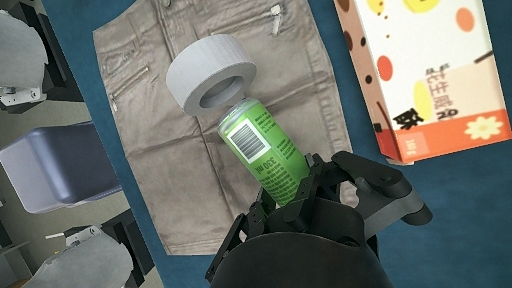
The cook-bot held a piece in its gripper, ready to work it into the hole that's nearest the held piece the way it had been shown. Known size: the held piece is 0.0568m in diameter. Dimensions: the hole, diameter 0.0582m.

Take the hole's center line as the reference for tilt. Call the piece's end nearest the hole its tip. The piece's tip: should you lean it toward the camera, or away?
away
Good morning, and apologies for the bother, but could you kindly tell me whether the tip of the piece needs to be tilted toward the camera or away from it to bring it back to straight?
Away
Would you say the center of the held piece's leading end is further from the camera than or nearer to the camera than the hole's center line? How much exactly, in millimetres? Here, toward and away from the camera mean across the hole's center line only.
Can't tell exactly from this view: somewhere between 11.0 mm nearer and 2.0 mm further. I'd look again from closer, or from another side.
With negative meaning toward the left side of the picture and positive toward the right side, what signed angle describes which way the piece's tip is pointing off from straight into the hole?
-7°
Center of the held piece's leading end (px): [234, 111]
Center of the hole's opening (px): [222, 93]
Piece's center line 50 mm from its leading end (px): [263, 146]
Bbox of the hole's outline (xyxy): [199, 75, 244, 108]
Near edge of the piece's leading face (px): [231, 107]
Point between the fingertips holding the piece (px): [289, 176]
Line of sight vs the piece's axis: 79°
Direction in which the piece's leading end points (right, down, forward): [-0.64, -0.77, -0.05]
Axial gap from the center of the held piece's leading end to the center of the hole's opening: 26.3 mm
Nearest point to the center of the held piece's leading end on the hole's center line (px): [235, 112]
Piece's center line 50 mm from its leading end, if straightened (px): [258, 149]
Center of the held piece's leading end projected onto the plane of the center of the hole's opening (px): [220, 91]
